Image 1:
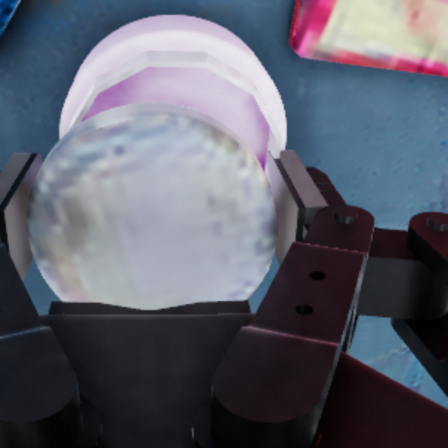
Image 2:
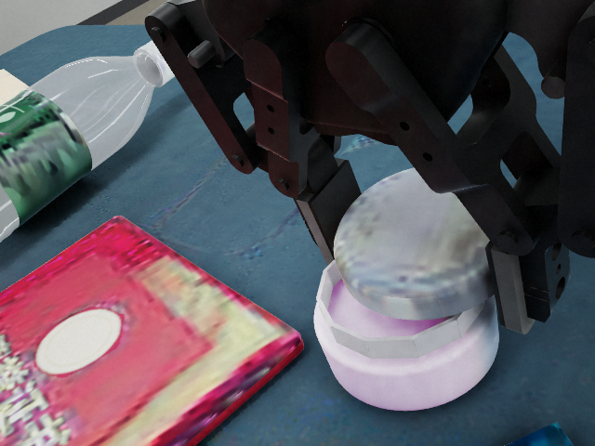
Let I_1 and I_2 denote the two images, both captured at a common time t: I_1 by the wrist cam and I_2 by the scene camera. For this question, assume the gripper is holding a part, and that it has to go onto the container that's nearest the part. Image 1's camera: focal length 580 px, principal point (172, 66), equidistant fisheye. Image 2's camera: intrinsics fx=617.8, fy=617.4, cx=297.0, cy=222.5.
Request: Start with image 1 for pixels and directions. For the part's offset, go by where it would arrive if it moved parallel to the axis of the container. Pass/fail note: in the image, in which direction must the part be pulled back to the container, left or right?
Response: Right

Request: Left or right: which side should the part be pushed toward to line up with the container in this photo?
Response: right

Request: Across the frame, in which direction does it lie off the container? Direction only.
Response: left

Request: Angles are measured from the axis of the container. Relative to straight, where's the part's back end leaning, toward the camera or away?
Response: It's leaning toward the camera.

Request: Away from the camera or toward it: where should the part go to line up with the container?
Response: Toward it

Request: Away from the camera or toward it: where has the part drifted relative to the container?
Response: Away from it

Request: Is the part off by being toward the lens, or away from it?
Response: Away from the lens, 12.6 mm.
